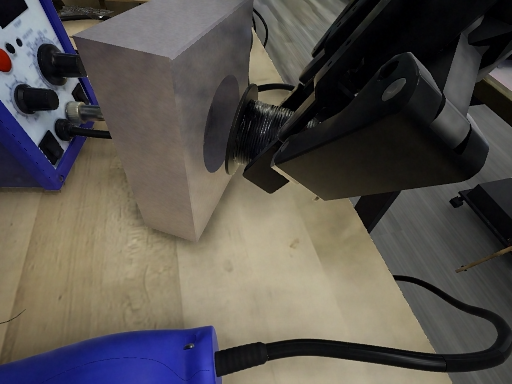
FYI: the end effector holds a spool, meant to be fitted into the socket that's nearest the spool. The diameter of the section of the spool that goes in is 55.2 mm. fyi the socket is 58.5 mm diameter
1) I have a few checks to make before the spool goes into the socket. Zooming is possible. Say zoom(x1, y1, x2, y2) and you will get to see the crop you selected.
zoom(130, 0, 330, 200)
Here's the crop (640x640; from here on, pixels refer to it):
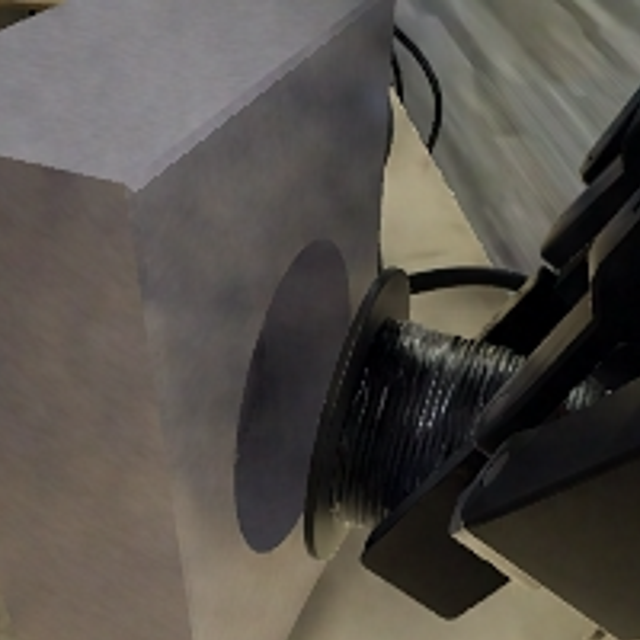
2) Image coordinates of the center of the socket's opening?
(299, 403)
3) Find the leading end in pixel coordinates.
(355, 418)
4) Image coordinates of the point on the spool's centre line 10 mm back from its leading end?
(406, 433)
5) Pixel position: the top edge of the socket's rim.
(334, 242)
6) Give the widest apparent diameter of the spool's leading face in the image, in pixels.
304
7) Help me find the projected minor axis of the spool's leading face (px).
59
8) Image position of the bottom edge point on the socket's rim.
(266, 553)
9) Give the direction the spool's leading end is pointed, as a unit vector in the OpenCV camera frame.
[-0.95, -0.30, 0.08]
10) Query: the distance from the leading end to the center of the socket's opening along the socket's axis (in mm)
11.1
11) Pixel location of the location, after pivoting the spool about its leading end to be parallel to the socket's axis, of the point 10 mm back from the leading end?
(406, 431)
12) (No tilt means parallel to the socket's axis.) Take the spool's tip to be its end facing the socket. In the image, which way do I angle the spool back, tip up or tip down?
Tip down
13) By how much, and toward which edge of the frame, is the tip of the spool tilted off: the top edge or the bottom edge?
2° toward the top edge
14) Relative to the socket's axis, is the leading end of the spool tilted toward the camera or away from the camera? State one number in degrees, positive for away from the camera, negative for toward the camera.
-2
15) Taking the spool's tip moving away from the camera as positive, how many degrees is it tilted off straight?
-2°
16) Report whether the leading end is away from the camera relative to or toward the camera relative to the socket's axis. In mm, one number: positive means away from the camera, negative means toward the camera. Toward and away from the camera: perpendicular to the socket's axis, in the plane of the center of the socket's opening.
0.4
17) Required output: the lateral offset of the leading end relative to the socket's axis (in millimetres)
0.4
